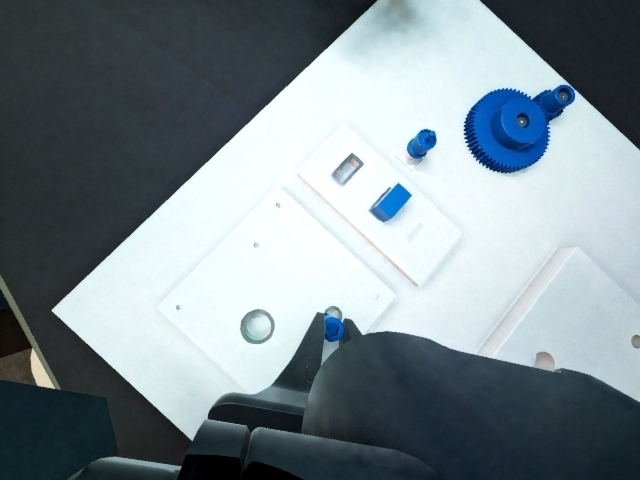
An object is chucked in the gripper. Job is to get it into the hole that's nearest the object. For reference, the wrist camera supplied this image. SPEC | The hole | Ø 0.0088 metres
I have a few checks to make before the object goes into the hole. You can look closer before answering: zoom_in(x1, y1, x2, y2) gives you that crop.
zoom_in(270, 280, 370, 380)
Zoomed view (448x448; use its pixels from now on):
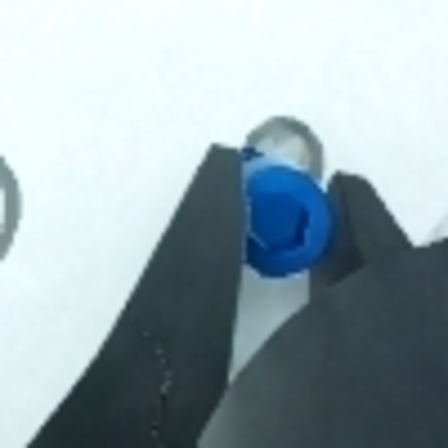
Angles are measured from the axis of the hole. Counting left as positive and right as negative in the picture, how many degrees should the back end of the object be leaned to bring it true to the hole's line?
3°
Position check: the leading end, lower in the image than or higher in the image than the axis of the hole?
lower
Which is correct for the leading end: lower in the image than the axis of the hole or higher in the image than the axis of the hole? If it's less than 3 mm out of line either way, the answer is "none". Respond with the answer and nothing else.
none
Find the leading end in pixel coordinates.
(246, 177)
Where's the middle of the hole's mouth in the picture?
(282, 161)
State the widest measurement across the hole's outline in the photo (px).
61
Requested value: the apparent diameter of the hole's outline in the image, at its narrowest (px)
59
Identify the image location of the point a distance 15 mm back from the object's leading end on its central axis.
(263, 197)
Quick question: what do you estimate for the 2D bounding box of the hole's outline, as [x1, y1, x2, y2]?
[252, 131, 312, 192]
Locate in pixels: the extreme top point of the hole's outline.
(282, 130)
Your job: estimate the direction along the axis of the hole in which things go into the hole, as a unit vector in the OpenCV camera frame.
[-0.08, 0.08, 0.99]
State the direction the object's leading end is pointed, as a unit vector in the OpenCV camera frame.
[-0.13, 0.14, 0.98]
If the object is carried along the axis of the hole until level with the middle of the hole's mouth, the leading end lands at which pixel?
(243, 171)
